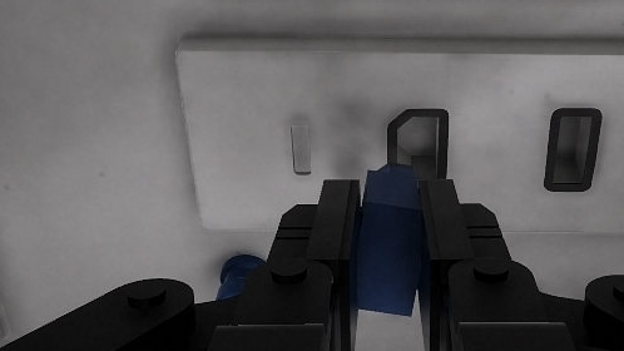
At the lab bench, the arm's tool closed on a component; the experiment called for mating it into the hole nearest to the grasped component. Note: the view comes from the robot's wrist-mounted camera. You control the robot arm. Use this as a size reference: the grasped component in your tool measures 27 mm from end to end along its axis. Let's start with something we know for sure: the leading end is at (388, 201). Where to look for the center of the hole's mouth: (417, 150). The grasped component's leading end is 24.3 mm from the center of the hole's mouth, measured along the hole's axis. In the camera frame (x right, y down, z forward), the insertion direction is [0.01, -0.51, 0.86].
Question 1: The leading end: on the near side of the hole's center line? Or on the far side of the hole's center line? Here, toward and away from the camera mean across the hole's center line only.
Near side
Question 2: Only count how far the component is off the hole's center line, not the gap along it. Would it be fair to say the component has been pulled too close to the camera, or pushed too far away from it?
pulled
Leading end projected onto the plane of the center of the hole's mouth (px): (390, 138)
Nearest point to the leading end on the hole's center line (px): (418, 214)
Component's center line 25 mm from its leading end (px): (389, 256)
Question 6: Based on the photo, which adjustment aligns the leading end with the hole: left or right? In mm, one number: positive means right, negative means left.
6.3
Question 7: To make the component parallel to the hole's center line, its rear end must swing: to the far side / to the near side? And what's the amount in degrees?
Far side, 15°
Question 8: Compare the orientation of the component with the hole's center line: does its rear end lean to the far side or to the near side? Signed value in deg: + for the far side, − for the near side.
-15
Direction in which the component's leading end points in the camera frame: [-0.02, -0.28, 0.96]
